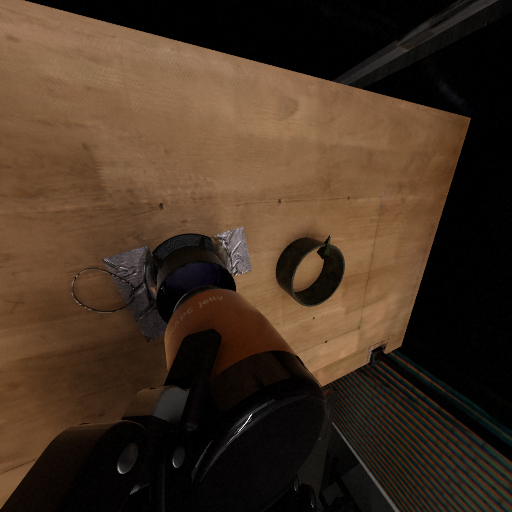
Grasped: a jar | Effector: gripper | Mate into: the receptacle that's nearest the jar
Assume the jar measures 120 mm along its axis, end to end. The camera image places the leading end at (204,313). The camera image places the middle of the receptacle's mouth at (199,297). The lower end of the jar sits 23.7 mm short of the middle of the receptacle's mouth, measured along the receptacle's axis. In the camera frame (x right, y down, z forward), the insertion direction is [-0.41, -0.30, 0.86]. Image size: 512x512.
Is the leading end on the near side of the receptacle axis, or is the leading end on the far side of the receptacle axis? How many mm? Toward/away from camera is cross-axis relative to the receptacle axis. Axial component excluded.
far side, 3.4 mm
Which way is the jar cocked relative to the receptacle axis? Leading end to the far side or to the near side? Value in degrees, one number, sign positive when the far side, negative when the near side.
+2
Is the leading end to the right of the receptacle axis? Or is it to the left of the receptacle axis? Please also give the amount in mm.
right, 0.2 mm
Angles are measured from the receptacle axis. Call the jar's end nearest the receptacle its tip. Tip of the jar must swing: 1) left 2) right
2
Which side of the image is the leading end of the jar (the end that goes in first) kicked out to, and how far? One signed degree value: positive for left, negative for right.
3°
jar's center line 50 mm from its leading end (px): (220,349)
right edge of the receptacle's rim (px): (234,284)
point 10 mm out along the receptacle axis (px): (201,302)
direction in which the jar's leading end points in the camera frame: [-0.44, -0.27, 0.86]
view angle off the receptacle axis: 31 degrees
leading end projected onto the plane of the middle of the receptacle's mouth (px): (200,300)
